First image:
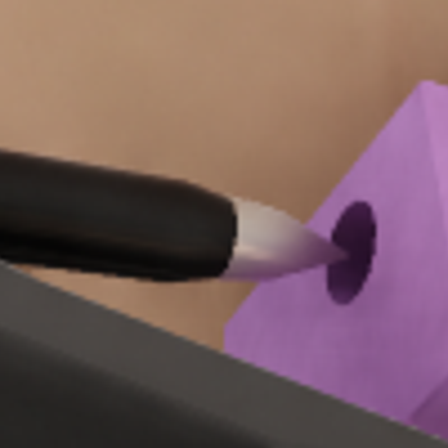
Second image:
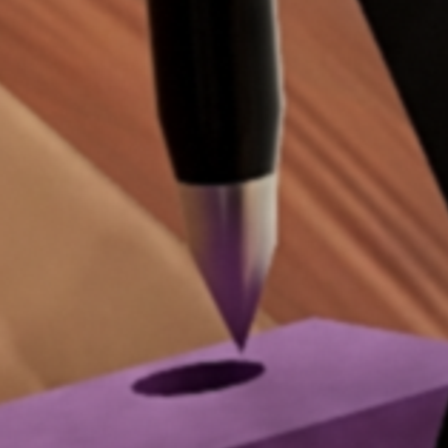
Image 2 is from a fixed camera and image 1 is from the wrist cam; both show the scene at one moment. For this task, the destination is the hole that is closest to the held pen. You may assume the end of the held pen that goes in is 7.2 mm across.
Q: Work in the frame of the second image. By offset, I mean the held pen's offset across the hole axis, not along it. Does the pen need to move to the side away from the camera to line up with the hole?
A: Yes
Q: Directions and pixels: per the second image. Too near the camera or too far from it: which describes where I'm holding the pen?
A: Too near the camera.
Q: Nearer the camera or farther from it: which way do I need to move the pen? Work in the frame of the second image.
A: Farther from it.
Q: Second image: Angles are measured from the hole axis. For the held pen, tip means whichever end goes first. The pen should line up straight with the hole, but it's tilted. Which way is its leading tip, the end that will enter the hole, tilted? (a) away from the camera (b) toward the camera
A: a
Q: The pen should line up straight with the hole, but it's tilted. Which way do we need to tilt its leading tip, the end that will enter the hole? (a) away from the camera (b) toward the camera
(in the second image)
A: b
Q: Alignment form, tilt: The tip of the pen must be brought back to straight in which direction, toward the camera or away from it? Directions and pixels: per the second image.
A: The tip must be brought back 5° toward the camera.
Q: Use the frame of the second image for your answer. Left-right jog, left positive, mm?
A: 3.7 mm
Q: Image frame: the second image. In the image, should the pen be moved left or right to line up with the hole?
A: Left
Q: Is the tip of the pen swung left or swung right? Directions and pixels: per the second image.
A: It's swung left.
